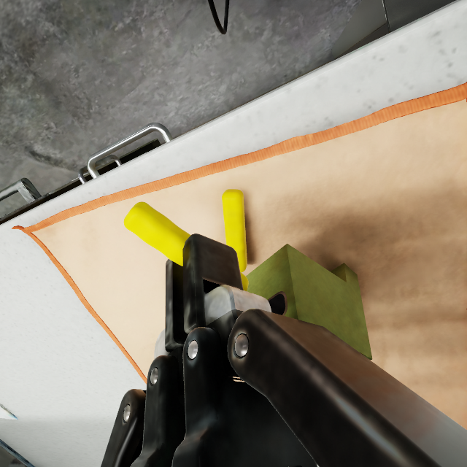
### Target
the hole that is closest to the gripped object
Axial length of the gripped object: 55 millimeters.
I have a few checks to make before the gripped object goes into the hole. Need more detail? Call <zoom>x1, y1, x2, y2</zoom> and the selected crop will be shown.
<zoom>140, 180, 300, 340</zoom>
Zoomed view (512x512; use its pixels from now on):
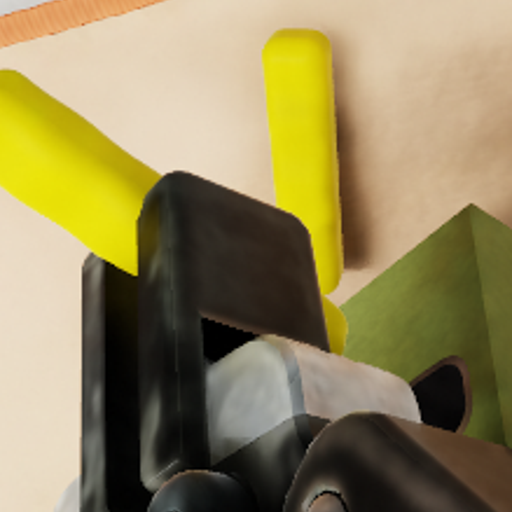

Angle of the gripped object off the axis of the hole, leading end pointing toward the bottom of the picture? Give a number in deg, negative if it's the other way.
7.2

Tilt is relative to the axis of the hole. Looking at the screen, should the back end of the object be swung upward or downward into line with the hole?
downward

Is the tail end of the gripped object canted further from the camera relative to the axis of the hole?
Yes

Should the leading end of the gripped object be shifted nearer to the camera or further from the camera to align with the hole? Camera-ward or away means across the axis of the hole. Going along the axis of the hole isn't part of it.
Nearer

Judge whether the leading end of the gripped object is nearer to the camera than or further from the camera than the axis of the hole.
Further
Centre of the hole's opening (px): (431, 410)
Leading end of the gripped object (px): (329, 358)
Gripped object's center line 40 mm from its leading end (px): (74, 176)
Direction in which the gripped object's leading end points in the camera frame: [0.77, 0.59, 0.24]
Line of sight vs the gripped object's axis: 67.7°
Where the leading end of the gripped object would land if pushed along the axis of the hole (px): (406, 399)
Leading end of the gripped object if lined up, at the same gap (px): (351, 368)
